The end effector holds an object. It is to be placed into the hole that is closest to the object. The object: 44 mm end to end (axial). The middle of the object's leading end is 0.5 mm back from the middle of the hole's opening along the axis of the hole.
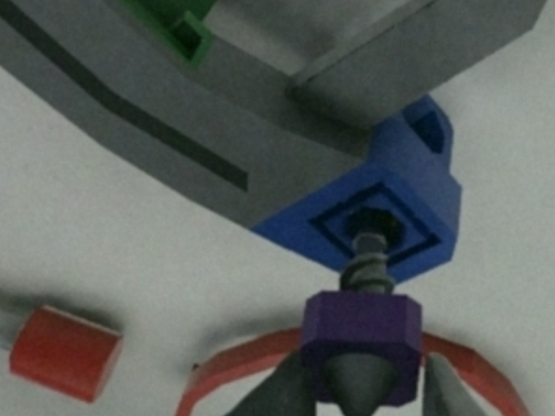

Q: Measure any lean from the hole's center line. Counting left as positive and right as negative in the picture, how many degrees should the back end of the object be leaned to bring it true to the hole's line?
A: 5.3°

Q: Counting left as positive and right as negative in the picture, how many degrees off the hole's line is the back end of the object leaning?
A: -5.3°

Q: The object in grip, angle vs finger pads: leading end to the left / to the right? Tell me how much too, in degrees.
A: right, 2.1°

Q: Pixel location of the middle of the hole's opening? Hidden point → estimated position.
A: (373, 231)

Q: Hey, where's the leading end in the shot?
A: (370, 234)

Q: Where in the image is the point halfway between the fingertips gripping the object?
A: (361, 342)

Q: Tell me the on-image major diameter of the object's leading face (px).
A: 30 px

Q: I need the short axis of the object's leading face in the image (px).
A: 20 px

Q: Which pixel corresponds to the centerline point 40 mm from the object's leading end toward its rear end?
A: (358, 405)

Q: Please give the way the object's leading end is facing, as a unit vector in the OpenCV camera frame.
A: [0.05, -0.74, 0.68]

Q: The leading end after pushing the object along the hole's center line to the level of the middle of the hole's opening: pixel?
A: (370, 233)

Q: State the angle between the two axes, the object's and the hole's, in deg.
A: 5.5°
